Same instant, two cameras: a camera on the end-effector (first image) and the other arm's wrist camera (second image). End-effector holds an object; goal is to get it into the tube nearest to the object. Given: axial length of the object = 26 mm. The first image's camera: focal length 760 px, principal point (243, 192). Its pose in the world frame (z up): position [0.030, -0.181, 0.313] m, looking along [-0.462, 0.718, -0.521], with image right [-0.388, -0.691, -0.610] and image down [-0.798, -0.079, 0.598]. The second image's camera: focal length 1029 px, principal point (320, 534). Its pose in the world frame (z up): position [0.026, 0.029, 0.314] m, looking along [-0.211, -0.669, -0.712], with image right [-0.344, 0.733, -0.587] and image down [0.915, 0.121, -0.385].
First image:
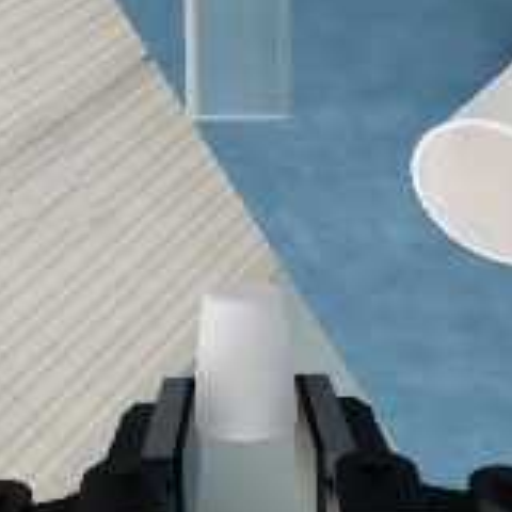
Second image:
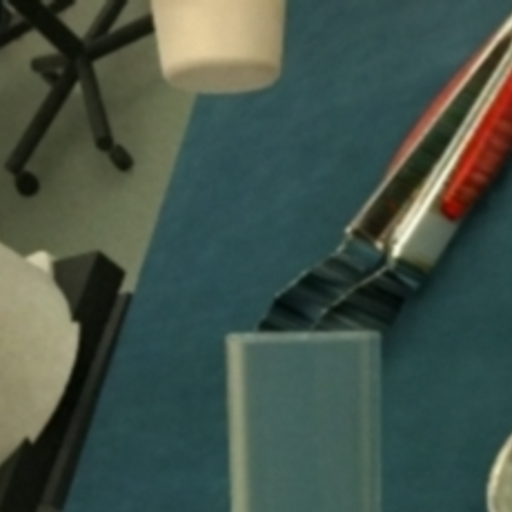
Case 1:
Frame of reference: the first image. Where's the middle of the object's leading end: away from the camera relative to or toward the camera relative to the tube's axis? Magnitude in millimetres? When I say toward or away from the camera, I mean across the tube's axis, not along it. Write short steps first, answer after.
The first image: leading end at (242, 288), tube at (239, 119)
The second image: leading end at (222, 80), tube at (303, 332)
Let g be the gap along the axis, d the offset away from the first image's camera, and s the offset to the right in the first image
s ≈ 0.3 mm
In the first image it looks 32.6 mm out along the axis: 1.0 g - 0.02 d = 32.6
In the second image it looks -9.9 mm across the axis (right is positive): 1.0 d + 0.01 s = -9.9
Solving: g = 32.4 mm, d = -9.9 mm
Answer: 9.9 mm toward
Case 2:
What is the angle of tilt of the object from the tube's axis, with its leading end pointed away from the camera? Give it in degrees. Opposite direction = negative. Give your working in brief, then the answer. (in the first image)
Leading end at (242, 288)
20 mm back along its center line: (244, 389)
If it were straight, that would be at (243, 388)
The difference has a component of 0.6 px toward the camera
At about 1.92 px/mm, that's 0.6 / 1.92 = 0.3 mm
Its tail end leans asin(0.3 / 20) = 1° that way, so its leading end points away from the camera
Answer: +1
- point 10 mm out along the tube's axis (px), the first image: (239, 169)
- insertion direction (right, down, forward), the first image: [-0.01, -0.99, -0.12]
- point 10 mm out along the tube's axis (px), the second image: (301, 256)
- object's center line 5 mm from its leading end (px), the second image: (220, 39)
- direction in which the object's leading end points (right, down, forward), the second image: [0.03, 0.98, 0.19]
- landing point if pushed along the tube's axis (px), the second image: (230, 333)
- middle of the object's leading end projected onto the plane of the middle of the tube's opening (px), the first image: (240, 120)
